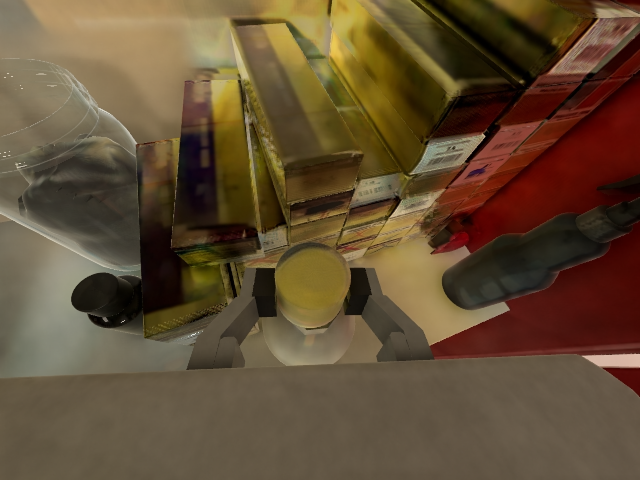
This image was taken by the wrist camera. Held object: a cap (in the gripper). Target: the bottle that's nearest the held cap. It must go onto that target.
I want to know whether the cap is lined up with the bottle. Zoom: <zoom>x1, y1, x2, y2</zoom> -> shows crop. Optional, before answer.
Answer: <zoom>260, 240, 360, 340</zoom>
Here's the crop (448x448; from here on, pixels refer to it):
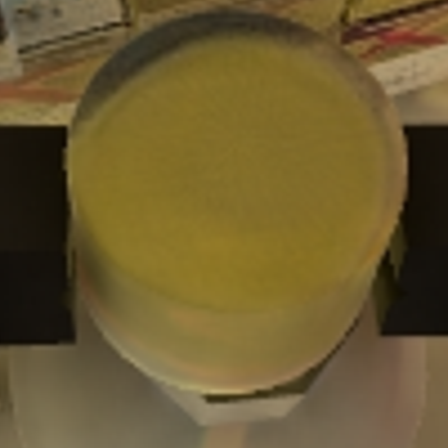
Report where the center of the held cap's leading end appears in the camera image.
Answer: [224, 248]
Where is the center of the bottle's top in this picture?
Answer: [245, 283]
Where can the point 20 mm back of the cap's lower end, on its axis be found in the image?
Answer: [235, 165]
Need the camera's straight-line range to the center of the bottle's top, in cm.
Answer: 12.9 cm
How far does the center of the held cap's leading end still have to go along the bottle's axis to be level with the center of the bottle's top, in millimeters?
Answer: Unclear when looking along the axis: probably 0 to 14 mm. A side view would settle it.
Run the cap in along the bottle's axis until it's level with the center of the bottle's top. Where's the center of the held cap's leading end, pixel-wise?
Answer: [221, 261]
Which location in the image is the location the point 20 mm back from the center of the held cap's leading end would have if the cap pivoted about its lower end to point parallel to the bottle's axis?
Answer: [237, 195]
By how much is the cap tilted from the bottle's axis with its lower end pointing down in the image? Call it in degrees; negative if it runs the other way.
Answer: 9
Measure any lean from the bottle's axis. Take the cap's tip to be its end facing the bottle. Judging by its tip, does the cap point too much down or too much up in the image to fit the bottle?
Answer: down
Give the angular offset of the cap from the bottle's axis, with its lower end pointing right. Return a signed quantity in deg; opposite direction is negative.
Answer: 0
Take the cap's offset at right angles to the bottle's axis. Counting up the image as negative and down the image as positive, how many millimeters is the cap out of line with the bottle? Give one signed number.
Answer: -2.6 mm
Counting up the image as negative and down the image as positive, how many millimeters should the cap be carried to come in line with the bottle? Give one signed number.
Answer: +2.6 mm
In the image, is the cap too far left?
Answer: Yes
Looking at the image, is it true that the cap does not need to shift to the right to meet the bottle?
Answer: No
